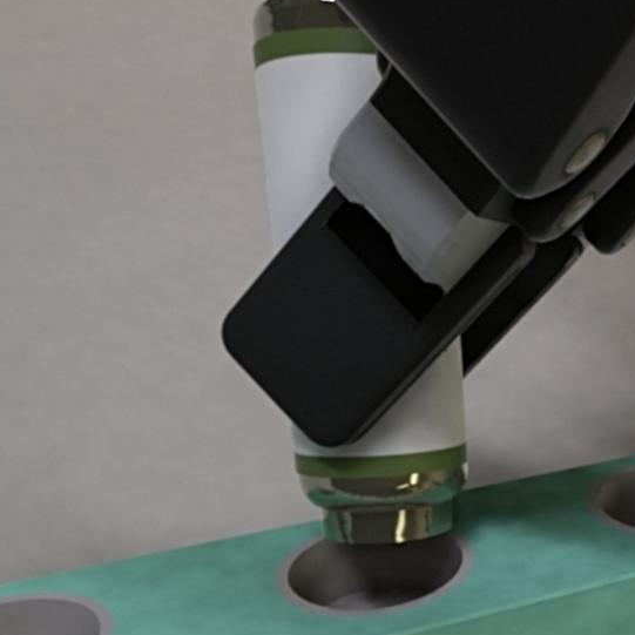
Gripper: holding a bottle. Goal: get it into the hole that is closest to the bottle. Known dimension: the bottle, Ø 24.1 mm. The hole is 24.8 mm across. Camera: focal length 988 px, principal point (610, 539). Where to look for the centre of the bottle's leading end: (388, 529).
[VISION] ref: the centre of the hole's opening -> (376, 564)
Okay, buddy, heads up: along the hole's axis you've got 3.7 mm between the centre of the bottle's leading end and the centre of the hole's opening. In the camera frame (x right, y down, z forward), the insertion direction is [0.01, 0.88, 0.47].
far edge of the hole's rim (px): (371, 526)
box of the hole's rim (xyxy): [287, 524, 462, 610]
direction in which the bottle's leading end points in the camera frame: [0.03, 0.97, 0.22]
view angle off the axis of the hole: 61°
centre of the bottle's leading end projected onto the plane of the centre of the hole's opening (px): (391, 551)

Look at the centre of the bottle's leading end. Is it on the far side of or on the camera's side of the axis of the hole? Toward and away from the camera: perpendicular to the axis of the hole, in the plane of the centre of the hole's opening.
far side

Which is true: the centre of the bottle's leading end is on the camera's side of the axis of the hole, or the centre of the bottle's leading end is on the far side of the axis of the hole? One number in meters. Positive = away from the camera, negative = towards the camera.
0.0033

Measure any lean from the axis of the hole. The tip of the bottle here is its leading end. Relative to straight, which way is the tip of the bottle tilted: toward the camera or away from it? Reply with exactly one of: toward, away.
toward

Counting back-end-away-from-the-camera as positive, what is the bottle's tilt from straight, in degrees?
15 degrees

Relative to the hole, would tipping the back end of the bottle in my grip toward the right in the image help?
No

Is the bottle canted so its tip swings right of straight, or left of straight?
Left
